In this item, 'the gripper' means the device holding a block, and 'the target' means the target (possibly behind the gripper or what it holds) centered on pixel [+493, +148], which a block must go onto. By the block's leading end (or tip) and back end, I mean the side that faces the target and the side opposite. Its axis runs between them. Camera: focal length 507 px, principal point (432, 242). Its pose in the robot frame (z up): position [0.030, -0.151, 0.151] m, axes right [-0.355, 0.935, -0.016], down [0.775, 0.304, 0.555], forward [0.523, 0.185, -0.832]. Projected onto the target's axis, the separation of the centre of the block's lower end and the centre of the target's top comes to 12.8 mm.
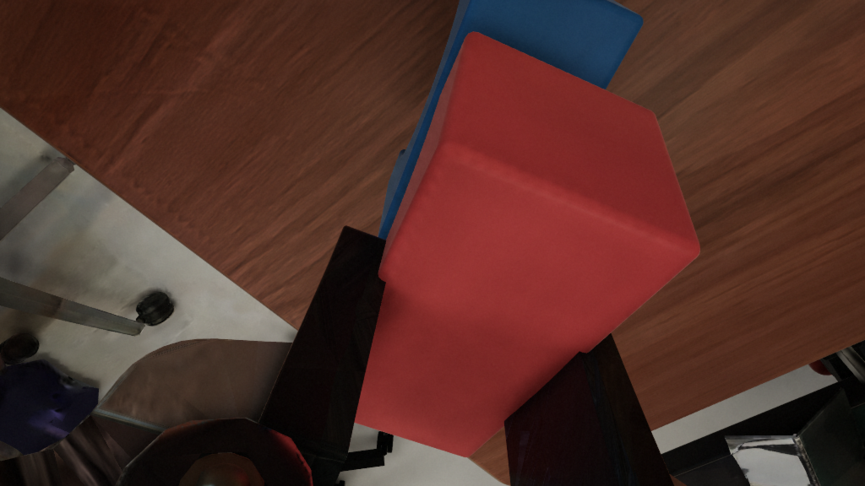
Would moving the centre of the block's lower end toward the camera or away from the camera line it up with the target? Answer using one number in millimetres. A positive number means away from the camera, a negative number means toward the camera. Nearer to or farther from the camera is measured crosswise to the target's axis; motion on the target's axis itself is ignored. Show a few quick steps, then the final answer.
Leading end at (477, 216), target at (493, 148)
Gap along the axis ≈ 12.8 mm
Pushed straight on, it lands at (473, 183)
Its miss has a component of 31.4 px away from the camera
Scale that way ≈ 4.66 px/mm
Offset = 31.4 / 4.66 = 6.7 mm
=> -6.7
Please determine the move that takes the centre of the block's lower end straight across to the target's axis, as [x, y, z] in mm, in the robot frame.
[-8.3, 0.5, 0.0]
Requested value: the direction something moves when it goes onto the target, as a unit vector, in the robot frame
[0.00, 0.00, -1.00]
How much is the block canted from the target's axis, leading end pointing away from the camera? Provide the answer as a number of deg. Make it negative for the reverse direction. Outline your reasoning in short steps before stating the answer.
If it were straight, the block would be seen about 31° from end-on
It's seen about 40° from end-on
Its back end leans 40 - 31 = 9° away from the camera, so its leading end points toward the camera
=> -9
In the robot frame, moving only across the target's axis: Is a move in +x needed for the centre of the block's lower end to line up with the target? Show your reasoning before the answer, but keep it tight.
Move right ≈ 4.9 mm, along [-0.53, 0.85, 0.00]
Move away from the camera ≈ -6.7 mm, along [0.85, 0.53, 0.00]
x: 4.9 × -0.53 + -6.7 × 0.85 = -8.3 mm
=> no
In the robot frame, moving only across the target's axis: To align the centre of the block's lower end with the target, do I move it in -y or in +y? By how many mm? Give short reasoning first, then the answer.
Move right ≈ 4.9 mm, along [-0.53, 0.85, 0.00]
Move away from the camera ≈ -6.7 mm, along [0.85, 0.53, 0.00]
y: 4.9 × 0.85 + -6.7 × 0.53 = 0.6 mm
=> +y, 0.6 mm
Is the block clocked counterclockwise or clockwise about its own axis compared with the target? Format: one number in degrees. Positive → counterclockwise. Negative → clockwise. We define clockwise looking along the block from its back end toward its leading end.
-1
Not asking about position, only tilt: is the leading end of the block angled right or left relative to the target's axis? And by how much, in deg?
right, 9°
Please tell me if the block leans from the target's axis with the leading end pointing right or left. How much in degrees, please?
right, 9°
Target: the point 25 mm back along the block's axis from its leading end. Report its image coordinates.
(463, 328)
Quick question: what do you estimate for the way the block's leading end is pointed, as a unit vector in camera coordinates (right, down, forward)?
[0.14, -0.68, 0.72]
